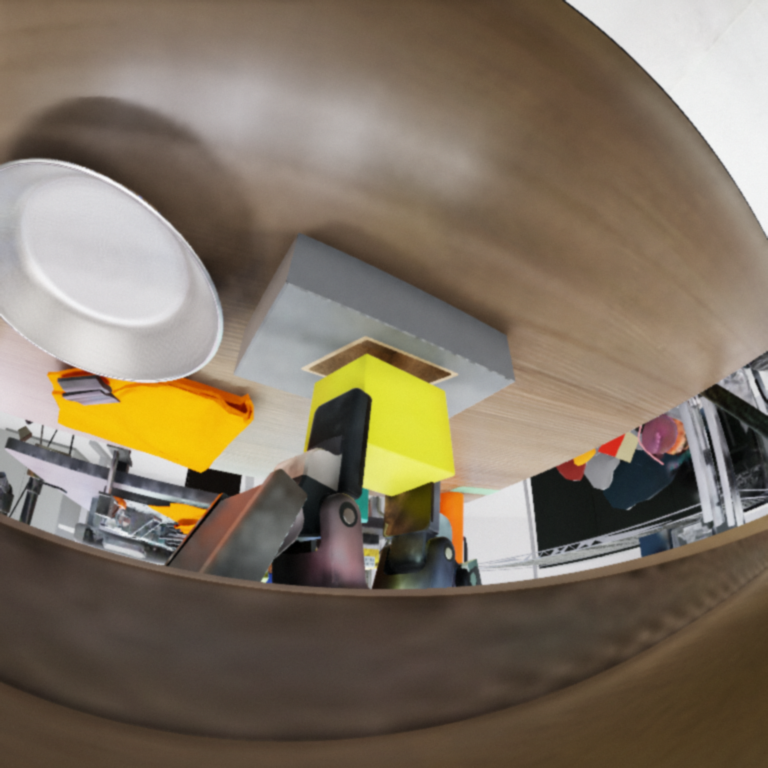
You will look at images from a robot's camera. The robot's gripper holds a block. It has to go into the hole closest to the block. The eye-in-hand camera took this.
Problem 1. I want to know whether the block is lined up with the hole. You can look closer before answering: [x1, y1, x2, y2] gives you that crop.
[250, 280, 500, 530]
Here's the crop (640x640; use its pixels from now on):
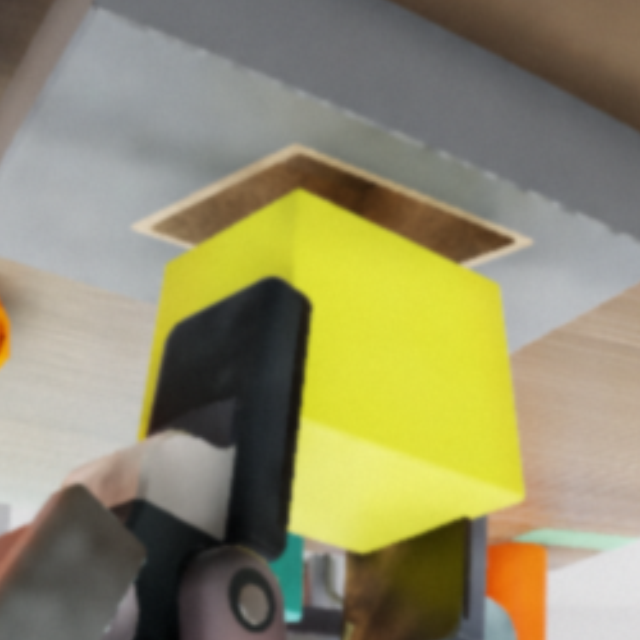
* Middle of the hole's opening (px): (333, 234)
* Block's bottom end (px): (333, 274)
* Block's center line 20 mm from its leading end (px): (332, 374)
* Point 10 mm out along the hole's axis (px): (332, 286)
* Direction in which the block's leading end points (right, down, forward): [0.01, -0.73, 0.68]
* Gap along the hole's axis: 9 mm
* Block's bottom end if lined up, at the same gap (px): (332, 281)
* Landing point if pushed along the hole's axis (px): (334, 226)
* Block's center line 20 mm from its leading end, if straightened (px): (331, 388)
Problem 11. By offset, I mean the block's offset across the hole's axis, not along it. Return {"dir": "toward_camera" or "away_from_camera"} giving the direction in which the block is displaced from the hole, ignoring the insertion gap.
{"dir": "toward_camera"}
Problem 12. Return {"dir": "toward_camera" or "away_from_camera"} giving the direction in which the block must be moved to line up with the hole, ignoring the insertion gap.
{"dir": "away_from_camera"}
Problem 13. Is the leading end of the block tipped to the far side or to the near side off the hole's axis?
Far side
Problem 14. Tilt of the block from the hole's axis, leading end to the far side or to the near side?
Far side
